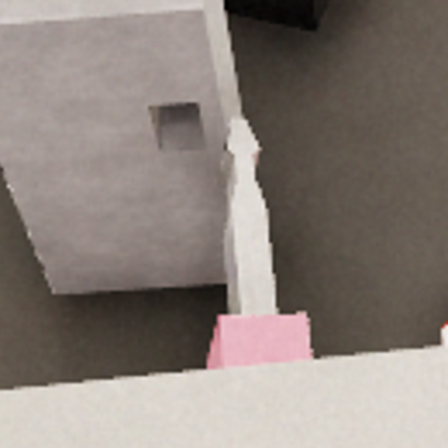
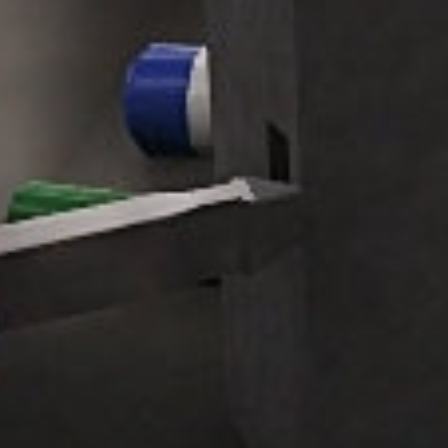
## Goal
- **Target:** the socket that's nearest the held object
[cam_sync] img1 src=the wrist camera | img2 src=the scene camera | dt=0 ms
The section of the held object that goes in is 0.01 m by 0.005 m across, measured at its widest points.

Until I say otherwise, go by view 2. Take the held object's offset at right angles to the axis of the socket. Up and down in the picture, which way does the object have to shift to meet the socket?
Up
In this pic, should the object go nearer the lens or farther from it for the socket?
Farther
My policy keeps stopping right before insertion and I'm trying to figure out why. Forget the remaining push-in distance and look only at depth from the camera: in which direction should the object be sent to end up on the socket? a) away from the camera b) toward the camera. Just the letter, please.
a
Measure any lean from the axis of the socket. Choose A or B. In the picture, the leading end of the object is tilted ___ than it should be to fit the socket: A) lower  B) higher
B
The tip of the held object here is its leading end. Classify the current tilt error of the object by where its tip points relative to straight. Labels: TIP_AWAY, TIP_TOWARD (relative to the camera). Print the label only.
TIP_AWAY
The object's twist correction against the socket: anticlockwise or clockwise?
The twist correction is anticlockwise.
